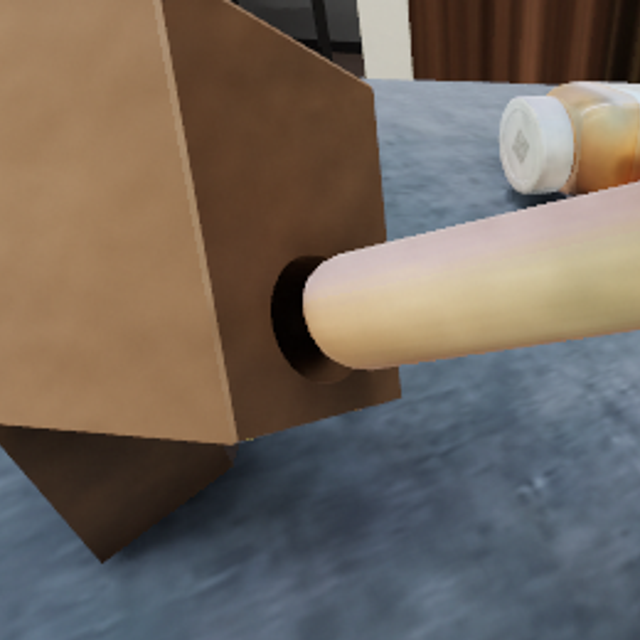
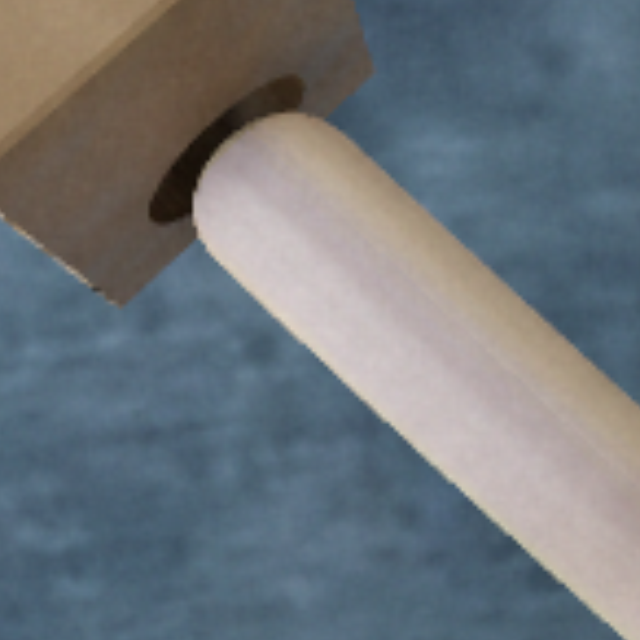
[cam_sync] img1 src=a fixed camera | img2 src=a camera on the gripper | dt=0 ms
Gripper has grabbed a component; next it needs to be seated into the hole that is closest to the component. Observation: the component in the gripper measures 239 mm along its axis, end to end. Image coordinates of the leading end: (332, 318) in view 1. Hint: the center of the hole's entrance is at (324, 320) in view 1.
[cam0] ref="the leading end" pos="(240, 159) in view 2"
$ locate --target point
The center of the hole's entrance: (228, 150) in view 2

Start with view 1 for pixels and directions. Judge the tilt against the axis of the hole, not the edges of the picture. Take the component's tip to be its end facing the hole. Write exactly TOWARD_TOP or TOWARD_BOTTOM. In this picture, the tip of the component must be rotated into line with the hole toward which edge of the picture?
TOWARD_TOP
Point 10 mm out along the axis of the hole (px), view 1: (386, 320)
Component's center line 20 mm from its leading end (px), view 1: (460, 294)
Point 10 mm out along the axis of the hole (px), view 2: (314, 228)
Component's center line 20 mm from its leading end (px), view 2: (407, 308)
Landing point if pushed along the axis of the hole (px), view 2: (228, 149)
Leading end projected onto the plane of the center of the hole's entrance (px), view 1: (324, 318)
